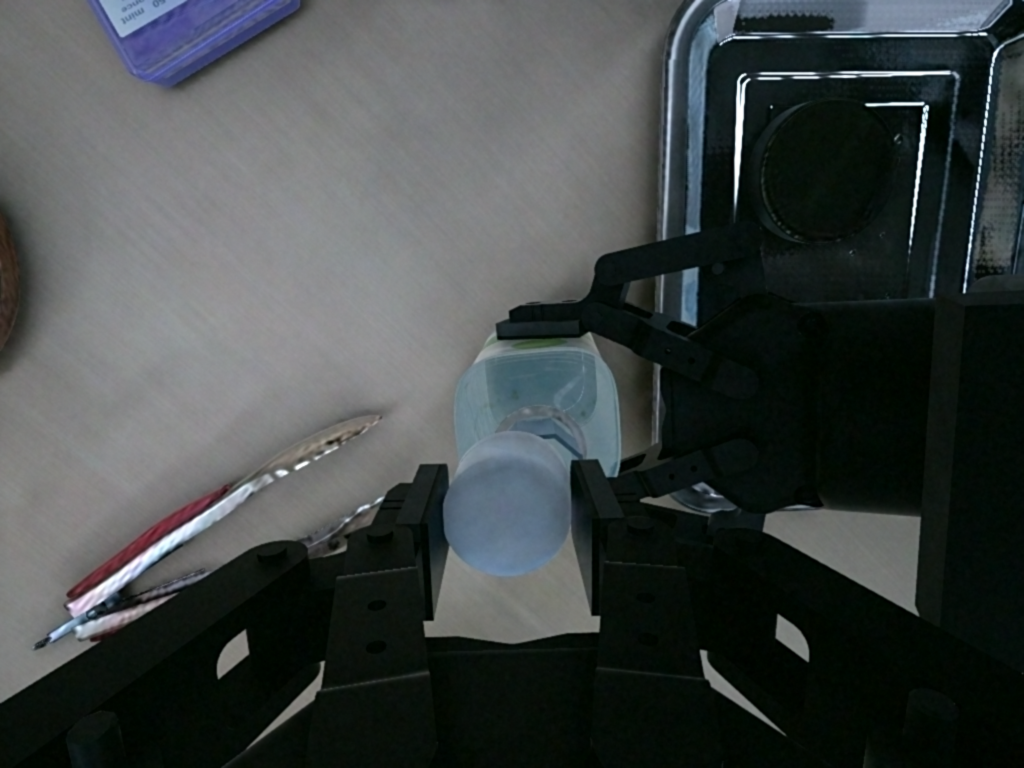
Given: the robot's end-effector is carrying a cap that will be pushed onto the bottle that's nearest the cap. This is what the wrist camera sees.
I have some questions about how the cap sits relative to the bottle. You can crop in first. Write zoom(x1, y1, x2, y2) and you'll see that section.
zoom(370, 340, 660, 630)
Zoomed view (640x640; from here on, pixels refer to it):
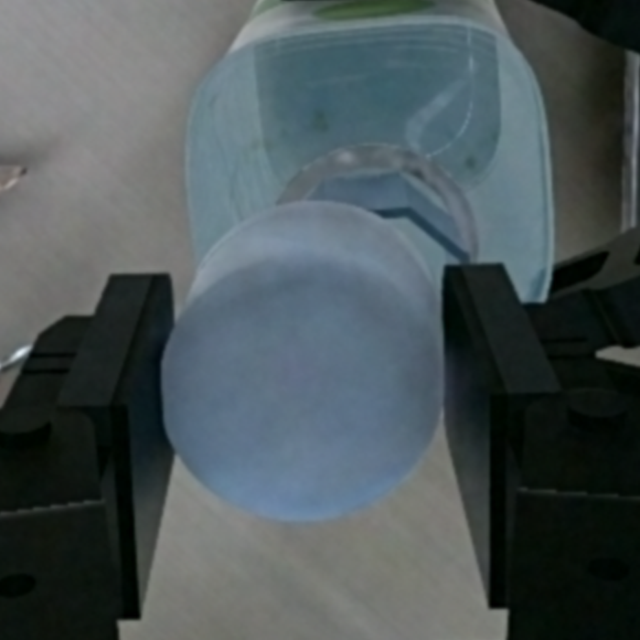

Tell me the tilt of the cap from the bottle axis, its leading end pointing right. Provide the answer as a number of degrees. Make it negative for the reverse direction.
2

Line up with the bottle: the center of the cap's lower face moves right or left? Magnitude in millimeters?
Right, 8.5 mm

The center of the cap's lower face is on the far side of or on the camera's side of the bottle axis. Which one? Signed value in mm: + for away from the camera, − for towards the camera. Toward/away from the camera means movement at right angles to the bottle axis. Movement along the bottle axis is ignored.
-3.7

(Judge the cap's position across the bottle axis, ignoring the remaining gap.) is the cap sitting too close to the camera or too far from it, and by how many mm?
too close to the camera, 3.7 mm

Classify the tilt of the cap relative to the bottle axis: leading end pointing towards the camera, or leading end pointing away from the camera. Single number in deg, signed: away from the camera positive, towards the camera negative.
0

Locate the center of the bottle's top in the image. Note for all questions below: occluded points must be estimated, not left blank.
[377, 301]

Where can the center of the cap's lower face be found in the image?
[314, 323]

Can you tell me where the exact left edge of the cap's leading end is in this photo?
[186, 344]

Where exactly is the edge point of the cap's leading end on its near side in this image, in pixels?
[292, 201]

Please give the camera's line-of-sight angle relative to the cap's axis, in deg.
23°

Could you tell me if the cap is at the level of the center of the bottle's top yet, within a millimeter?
No

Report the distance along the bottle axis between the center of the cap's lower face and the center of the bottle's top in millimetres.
12.6 mm

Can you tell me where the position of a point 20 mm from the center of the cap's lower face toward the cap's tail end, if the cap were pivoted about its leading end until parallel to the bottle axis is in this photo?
[322, 394]

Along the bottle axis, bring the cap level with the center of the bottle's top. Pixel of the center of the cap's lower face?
[310, 287]
